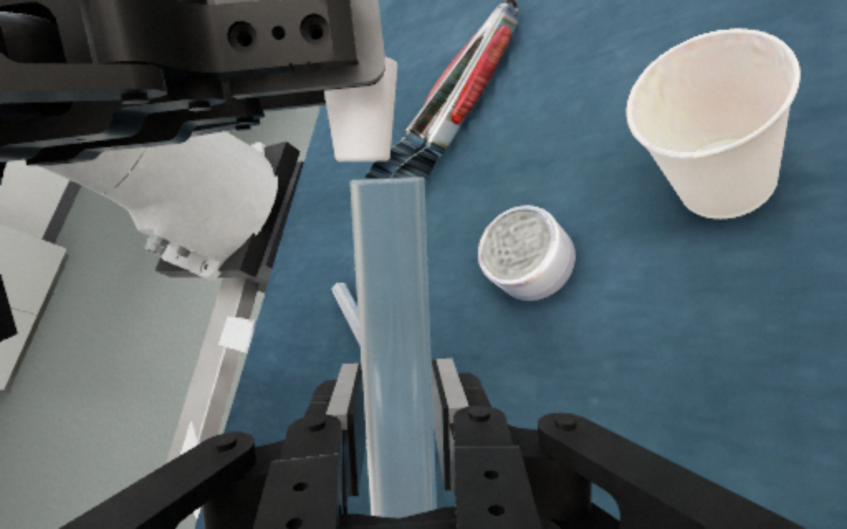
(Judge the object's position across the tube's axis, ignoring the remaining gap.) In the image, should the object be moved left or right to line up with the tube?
Right

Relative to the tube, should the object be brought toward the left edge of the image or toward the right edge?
It should be brought toward the right edge.
